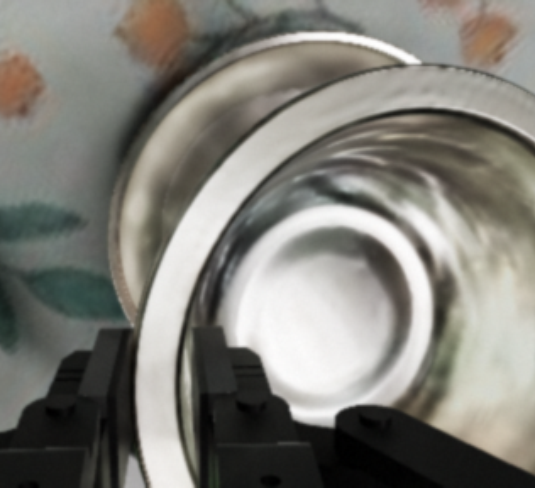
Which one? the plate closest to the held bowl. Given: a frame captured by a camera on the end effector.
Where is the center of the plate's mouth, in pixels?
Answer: [305, 234]
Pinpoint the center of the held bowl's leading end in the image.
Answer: [326, 321]
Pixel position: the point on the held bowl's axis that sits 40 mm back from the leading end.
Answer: [406, 359]
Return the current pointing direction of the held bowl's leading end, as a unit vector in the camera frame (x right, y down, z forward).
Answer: [-0.29, -0.12, 0.95]
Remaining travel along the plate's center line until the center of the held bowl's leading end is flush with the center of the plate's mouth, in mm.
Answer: 54 mm
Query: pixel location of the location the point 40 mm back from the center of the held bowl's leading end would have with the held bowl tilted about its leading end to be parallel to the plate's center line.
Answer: [381, 400]
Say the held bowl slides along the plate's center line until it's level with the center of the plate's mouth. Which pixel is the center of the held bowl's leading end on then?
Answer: [276, 250]
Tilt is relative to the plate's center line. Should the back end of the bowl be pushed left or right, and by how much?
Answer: Left, 8°
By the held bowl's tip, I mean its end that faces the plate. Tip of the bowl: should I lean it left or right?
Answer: Right.
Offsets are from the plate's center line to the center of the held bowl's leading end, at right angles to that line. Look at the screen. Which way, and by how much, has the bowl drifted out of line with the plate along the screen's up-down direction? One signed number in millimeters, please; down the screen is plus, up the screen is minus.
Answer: +5 mm
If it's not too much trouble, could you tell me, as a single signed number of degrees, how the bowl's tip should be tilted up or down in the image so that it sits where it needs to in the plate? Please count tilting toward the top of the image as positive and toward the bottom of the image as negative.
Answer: +14°
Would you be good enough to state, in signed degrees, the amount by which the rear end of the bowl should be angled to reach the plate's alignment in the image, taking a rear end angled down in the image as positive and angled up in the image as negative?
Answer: +14°
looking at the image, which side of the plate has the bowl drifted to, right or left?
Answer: left
